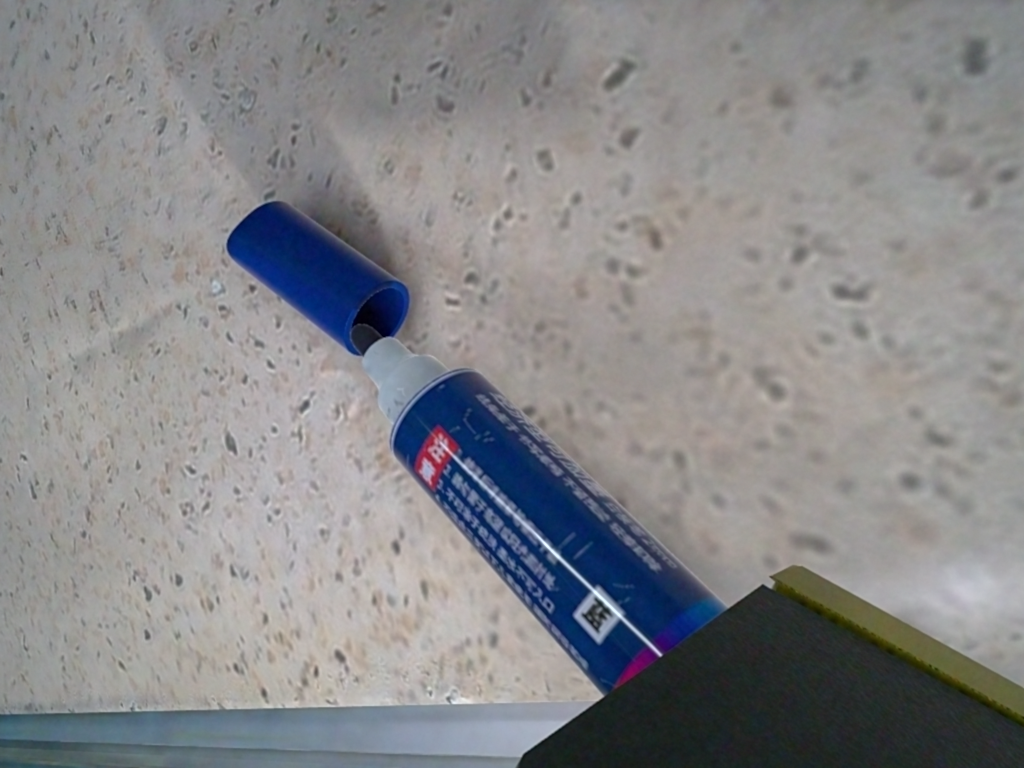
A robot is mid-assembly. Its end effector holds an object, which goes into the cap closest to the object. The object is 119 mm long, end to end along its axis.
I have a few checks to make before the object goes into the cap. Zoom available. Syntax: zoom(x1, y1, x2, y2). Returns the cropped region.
zoom(140, 230, 480, 570)
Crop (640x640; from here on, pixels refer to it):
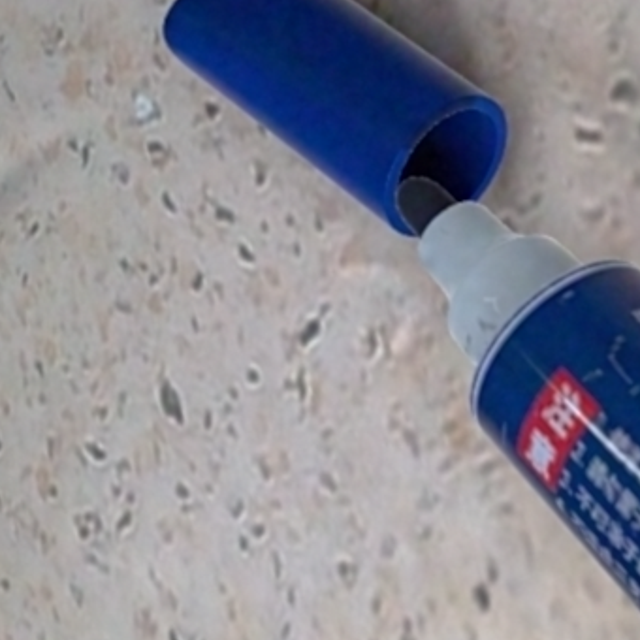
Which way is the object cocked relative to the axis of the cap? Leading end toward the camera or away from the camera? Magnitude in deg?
away, 5°
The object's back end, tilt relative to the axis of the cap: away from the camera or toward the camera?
toward
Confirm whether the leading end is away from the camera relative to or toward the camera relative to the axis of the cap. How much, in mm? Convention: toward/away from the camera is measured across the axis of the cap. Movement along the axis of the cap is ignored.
toward, 9.4 mm
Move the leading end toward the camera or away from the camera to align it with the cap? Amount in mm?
away, 9.4 mm
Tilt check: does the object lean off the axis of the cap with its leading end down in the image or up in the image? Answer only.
up
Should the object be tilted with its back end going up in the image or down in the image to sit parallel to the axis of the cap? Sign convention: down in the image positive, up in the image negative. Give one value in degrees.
-7
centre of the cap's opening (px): [448, 168]
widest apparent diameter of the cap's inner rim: 131 px
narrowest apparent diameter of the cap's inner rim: 75 px
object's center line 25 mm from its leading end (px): [572, 359]
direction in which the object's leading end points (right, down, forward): [-0.63, -0.60, 0.50]
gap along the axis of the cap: 3.8 mm
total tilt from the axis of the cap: 8°
